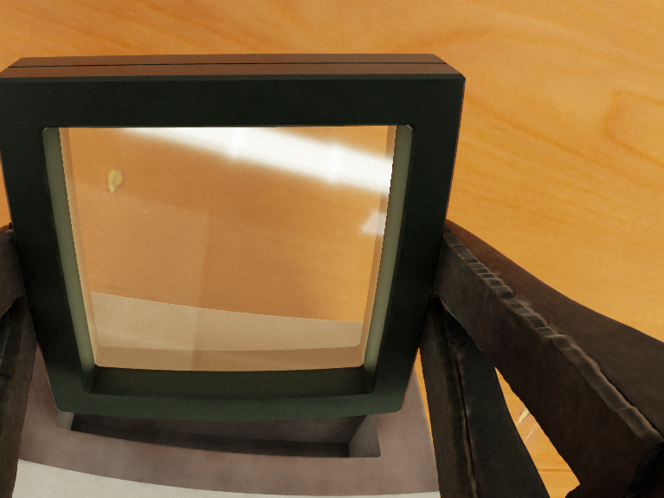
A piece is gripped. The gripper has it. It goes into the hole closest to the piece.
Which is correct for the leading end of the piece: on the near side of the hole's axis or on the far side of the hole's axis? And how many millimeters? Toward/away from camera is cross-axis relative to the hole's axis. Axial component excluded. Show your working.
Leading end at (228, 398), hole at (222, 422)
Gap along the axis ≈ 11.4 mm
Pushed straight in, it lands at (221, 424)
Its miss has a component of 2.1 px to the near side
Scale that way ≈ 3.73 px/mm
Offset = 2.1 / 3.73 = 0.6 mm
Answer: 0.6 mm to the near side
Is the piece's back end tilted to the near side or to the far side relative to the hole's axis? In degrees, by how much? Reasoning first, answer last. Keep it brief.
Leading end at (228, 398)
50 mm back along its center line: (227, 184)
If it were straight, that would be at (277, 215)
The difference has a component of 24.7 px to the far side
At about 3.9 px/mm, that's 24.7 / 3.9 = 6.3 mm
Its back end leans asin(6.3 / 50) = 7° that way, so its leading end points to the near side
Answer: 7 deg to the far side
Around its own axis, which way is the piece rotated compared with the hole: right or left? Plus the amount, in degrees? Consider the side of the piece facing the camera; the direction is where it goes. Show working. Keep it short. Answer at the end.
Across its leading end, its midline runs from (63, 389) to (395, 390)
Matched to the hole, that would run from (63, 388) to (395, 391)
So it's rolled about 1° right
Answer: 1 deg right
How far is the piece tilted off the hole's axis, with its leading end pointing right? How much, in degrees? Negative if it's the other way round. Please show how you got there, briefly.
Leading end at (228, 398)
50 mm back along its center line: (227, 184)
If it were straight, that would be at (277, 215)
The difference has a component of 58.1 px left
At about 6.52 px/mm, that's 58.1 / 6.52 = 8.9 mm
Its back end leans asin(8.9 / 50) = 10° that way, so its leading end points right
Answer: +10
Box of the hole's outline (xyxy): [54, 372, 381, 457]
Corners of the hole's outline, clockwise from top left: (69, 372), (372, 403), (381, 457), (54, 426)
